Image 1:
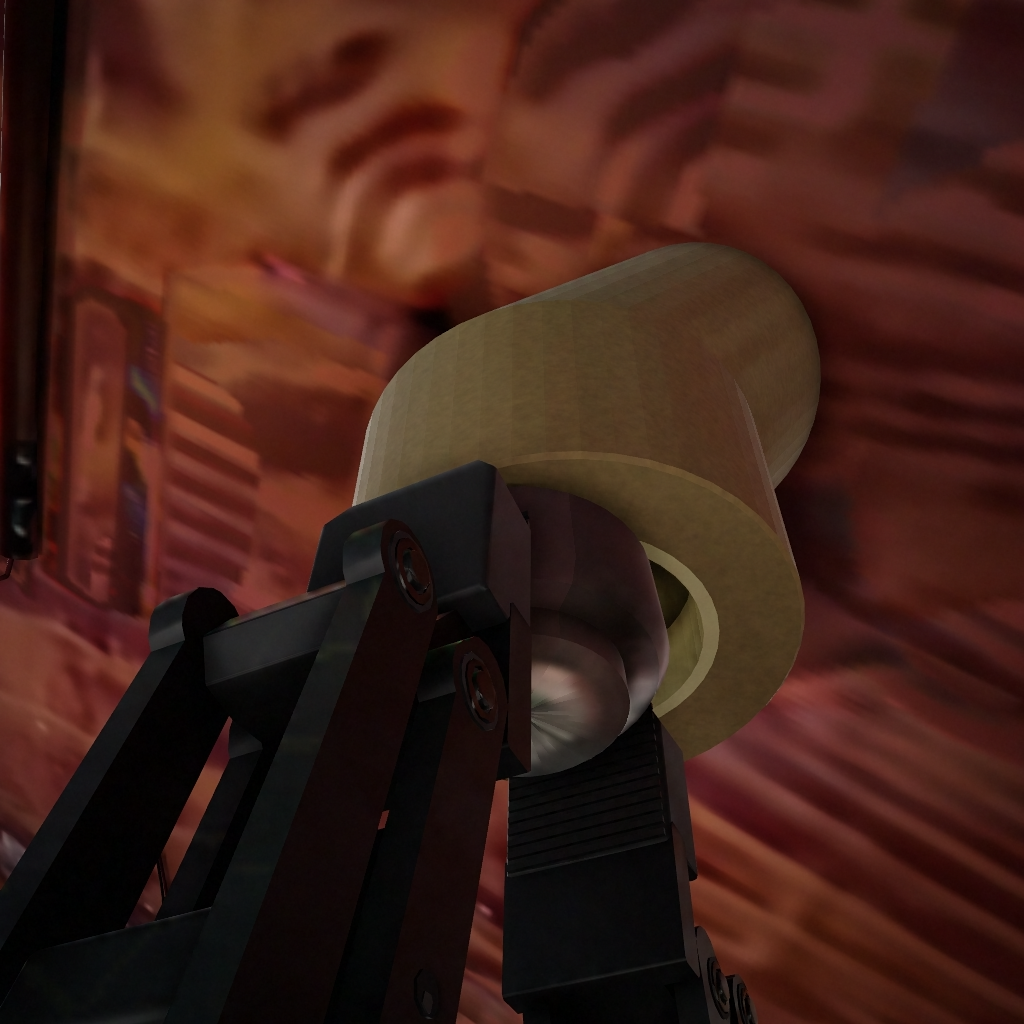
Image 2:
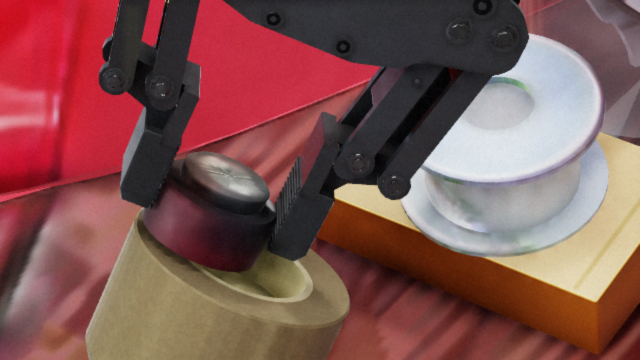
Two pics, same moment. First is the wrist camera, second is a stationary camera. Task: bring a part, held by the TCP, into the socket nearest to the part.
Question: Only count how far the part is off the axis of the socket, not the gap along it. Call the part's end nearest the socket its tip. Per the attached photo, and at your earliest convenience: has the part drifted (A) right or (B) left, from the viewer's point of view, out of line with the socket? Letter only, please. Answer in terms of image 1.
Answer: B
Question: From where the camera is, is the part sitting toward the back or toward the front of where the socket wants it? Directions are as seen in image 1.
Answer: front
